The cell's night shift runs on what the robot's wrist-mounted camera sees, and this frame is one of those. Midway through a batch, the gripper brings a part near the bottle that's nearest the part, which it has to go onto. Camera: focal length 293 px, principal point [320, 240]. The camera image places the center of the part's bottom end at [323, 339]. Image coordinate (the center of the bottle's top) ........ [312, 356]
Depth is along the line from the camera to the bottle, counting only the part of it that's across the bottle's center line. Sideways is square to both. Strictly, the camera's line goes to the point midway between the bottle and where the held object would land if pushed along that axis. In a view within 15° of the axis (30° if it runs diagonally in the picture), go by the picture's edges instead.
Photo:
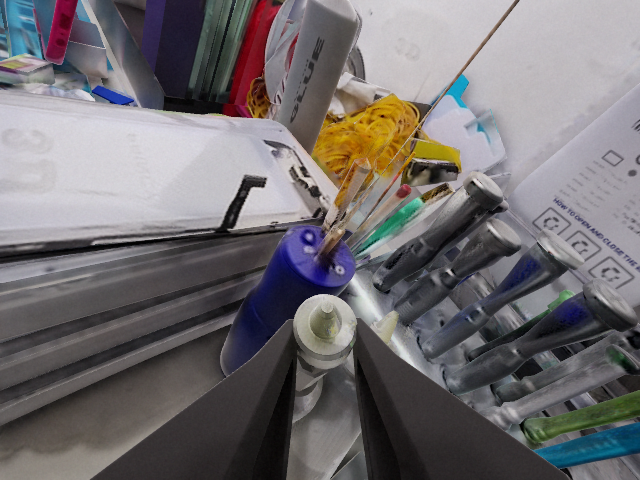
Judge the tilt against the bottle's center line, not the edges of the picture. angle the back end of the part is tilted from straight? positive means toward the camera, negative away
+25.3°
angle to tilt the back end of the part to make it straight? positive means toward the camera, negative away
-25.3°
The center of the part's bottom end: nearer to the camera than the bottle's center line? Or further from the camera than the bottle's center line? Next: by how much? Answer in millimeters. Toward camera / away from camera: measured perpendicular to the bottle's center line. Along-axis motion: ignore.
1.2 mm nearer
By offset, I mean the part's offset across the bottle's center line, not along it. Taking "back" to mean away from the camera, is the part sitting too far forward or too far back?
too far forward
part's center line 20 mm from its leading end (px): [324, 324]
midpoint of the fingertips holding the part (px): [324, 331]
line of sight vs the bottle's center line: 31.8°
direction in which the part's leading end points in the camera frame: [0.00, 0.54, 0.84]
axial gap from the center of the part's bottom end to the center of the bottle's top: 16.0 mm
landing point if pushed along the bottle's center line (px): [308, 354]
